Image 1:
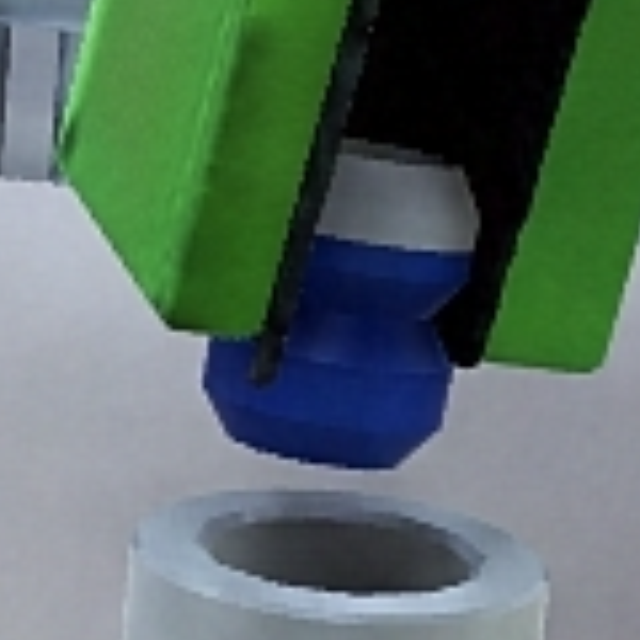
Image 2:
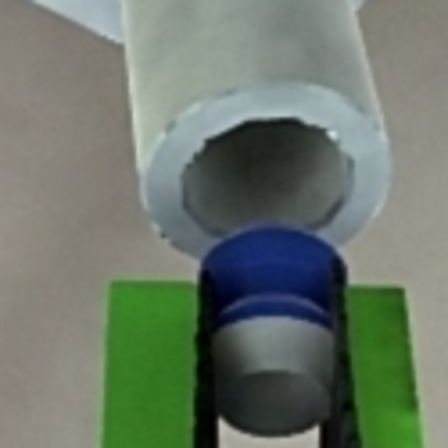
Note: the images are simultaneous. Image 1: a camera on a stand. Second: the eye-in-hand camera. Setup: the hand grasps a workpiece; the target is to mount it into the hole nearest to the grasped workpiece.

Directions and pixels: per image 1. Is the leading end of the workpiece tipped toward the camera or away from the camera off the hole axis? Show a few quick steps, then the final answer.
Leading end at (312, 448)
10 mm back along its center line: (348, 263)
If it were straight, that would be at (331, 264)
The difference has a component of 4.5 px away from the camera
At about 4.37 px/mm, that's 4.5 / 4.37 = 1.0 mm
Its tail end leans asin(1.0 / 10) = 6° that way, so its leading end points toward the camera
So: Toward

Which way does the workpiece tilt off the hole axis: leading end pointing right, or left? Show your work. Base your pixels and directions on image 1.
Leading end at (312, 448)
10 mm back along its center line: (348, 263)
If it were straight, that would be at (331, 264)
The difference has a component of 16.5 px right
At about 19.12 px/mm, that's 16.5 / 19.12 = 0.9 mm
Its tail end leans asin(0.9 / 10) = 5° that way, so its leading end points left
So: Left

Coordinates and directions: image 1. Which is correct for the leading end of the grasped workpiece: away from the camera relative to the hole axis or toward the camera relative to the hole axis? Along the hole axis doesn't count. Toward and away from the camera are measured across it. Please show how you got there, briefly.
Image 1: leading end at (312, 448), hole at (339, 548)
Image 2: leading end at (273, 258), hole at (268, 184)
Let g be the gap along the axis, d the offset away from image 1's camera, and s the offset to the right in image 1
s ≈ -2.0 mm
In image 1 it looks 5.2 mm out along the axis: 0.95 g + 0.3 d = 5.2
In image 2 it looks -0.8 mm across the axis (right is positive): -0.51 d - 0.86 s = -0.8
Solving: g = 3.9 mm, d = 4.9 mm
So: Away

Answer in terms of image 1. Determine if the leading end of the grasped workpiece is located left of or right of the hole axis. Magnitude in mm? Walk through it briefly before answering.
Leading end at (312, 448), hole at (339, 548)
Gap along the axis ≈ 4.0 mm
Pushed straight in, it lands at (305, 518)
Its miss has a component of 37.0 px left
Scale that way ≈ 18.89 px/mm
Offset = 37.0 / 18.89 = 2.0 mm
So: Left, 2.0 mm
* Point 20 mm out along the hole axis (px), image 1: (379, 172)
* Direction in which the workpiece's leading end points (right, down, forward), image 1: [-0.16, 0.95, 0.28]
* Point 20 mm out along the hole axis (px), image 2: (299, 354)
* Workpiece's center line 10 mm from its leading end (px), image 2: (273, 347)
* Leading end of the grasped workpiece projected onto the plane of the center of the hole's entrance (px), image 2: (267, 227)
